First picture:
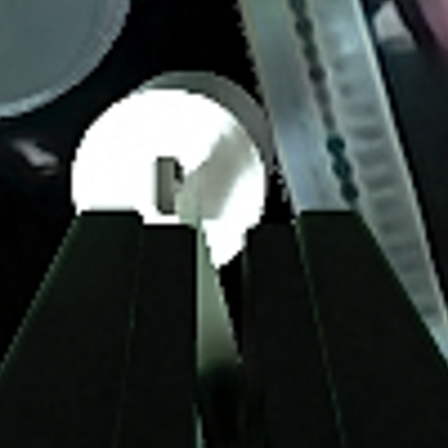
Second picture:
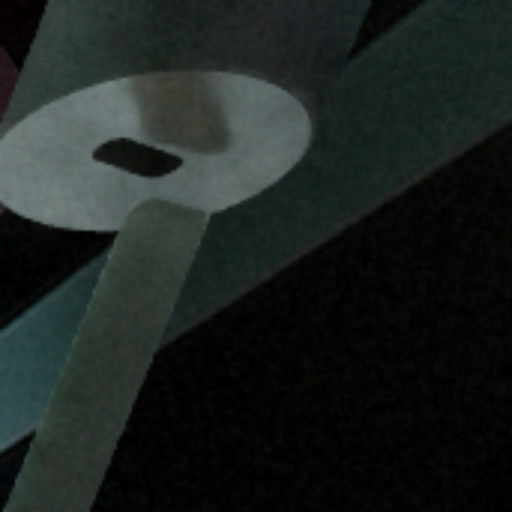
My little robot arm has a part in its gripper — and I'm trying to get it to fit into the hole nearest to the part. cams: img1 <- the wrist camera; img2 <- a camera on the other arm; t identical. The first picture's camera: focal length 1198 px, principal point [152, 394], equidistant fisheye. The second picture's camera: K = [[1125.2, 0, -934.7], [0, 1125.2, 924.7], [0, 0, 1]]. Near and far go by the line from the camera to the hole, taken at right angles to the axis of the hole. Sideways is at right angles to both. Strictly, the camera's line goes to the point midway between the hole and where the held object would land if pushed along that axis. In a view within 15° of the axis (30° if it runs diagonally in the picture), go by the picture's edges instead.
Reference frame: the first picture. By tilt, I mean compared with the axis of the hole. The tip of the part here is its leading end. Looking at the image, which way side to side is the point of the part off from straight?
Left
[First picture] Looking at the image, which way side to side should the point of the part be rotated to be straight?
Right
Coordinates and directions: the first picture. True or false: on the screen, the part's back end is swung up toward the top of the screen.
True
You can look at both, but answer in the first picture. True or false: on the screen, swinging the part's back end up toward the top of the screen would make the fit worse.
True
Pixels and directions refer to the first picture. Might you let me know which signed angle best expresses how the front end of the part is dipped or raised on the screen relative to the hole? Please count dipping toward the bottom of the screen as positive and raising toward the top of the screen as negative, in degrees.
+5°
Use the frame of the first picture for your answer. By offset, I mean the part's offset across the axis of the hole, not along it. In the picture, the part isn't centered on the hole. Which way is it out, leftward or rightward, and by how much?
Rightward, 3.9 mm
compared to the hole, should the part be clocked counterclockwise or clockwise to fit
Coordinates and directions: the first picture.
clockwise
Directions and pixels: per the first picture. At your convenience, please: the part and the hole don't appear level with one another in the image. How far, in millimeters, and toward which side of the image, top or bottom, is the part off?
Toward the bottom, 3.3 mm
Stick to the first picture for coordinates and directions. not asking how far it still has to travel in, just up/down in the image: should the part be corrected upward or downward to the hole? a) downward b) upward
b
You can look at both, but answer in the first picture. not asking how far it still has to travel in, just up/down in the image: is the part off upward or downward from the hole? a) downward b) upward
a
